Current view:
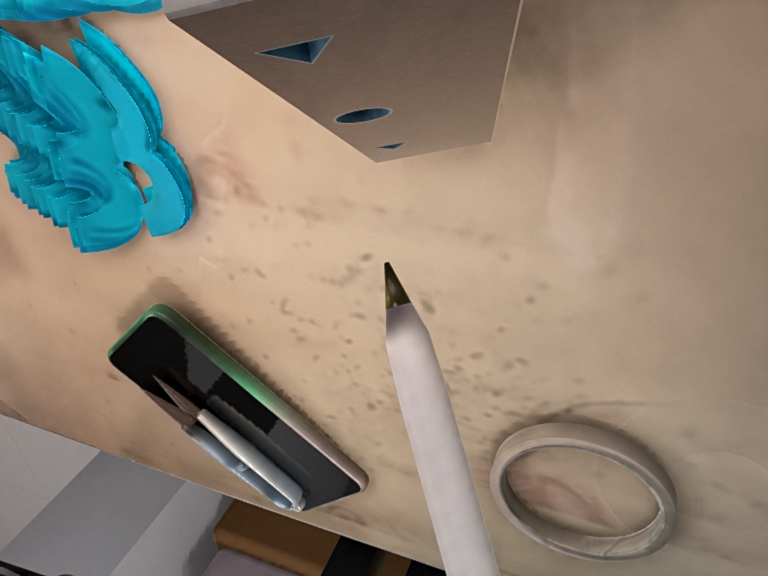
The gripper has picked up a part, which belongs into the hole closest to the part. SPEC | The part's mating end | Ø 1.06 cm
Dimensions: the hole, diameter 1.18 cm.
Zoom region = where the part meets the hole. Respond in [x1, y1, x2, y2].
[230, 0, 630, 400]
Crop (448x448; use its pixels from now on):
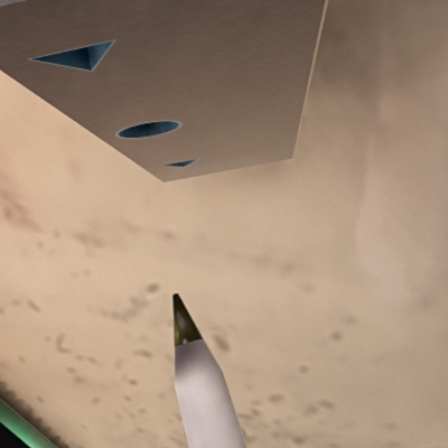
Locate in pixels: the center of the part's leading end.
(175, 293)
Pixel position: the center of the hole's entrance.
(148, 129)
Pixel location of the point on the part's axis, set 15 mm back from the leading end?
(196, 368)
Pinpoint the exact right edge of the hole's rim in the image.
(180, 124)
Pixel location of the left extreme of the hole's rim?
(117, 135)
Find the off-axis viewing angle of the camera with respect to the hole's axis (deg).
78
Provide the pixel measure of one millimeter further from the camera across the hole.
1.1
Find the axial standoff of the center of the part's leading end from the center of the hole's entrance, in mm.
31.2
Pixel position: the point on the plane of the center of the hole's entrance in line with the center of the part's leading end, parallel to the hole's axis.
(148, 131)
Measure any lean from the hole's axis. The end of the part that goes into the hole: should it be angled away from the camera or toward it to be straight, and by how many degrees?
Toward the camera, 9°
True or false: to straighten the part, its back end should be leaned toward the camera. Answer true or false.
false
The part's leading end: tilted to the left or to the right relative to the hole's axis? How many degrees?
6 degrees left
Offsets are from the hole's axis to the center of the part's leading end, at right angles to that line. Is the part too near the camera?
No
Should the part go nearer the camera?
Yes
